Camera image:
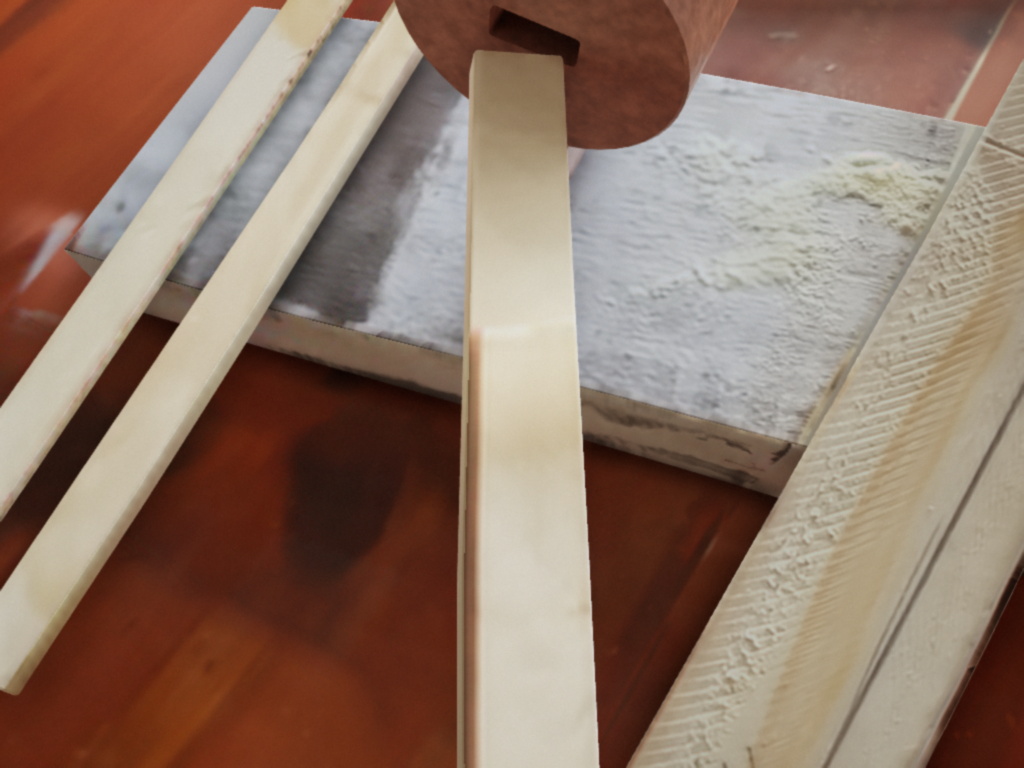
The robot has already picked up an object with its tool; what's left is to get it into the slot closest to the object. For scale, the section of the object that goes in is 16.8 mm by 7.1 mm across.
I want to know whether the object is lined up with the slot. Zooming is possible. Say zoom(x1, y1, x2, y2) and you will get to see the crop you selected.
zoom(210, 0, 600, 390)
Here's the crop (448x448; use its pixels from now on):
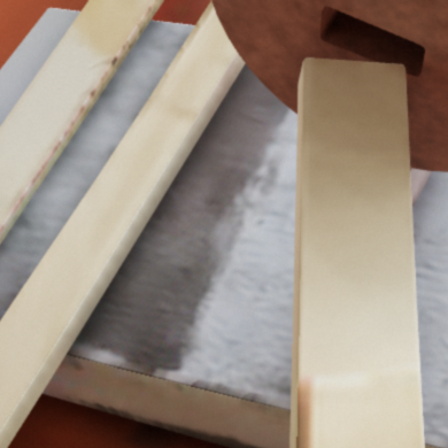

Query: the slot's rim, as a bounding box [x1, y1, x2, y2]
[320, 7, 424, 74]

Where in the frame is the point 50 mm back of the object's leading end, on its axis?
[356, 343]

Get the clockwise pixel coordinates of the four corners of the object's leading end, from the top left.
[302, 51], [406, 62], [398, 90], [297, 80]

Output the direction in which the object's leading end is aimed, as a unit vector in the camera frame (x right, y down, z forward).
[-0.01, -0.90, 0.44]

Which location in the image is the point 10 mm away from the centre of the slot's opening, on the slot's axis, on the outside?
[344, 88]

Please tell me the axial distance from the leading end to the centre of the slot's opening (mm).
6.7 mm

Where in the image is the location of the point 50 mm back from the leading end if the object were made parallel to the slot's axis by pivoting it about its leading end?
[201, 321]

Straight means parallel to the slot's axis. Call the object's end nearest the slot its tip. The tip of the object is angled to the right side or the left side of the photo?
It is angled to the left side.

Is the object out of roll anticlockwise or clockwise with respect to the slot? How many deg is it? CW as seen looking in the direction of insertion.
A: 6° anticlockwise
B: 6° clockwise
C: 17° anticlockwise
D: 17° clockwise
B

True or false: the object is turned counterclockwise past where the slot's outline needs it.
False

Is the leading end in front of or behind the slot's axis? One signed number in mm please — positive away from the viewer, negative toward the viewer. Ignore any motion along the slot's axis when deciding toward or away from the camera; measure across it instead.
-0.3

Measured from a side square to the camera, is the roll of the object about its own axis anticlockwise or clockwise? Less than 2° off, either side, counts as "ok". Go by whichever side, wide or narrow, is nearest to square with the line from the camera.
clockwise

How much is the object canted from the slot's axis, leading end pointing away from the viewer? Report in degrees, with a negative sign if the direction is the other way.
12

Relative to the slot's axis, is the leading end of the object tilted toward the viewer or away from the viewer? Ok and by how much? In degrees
away, 12°
